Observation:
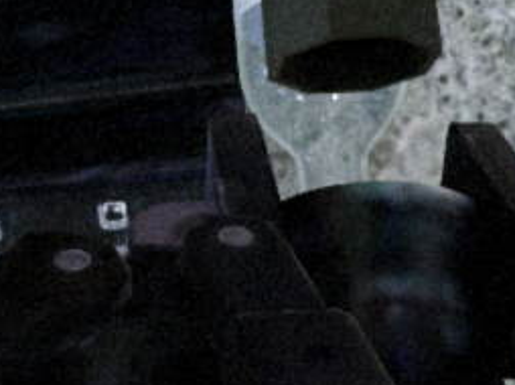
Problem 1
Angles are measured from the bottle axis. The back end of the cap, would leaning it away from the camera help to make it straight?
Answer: Yes
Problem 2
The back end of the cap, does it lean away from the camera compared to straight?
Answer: No
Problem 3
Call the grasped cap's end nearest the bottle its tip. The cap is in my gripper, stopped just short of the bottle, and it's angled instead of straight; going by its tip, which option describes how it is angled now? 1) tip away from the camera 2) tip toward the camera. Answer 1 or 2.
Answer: 1
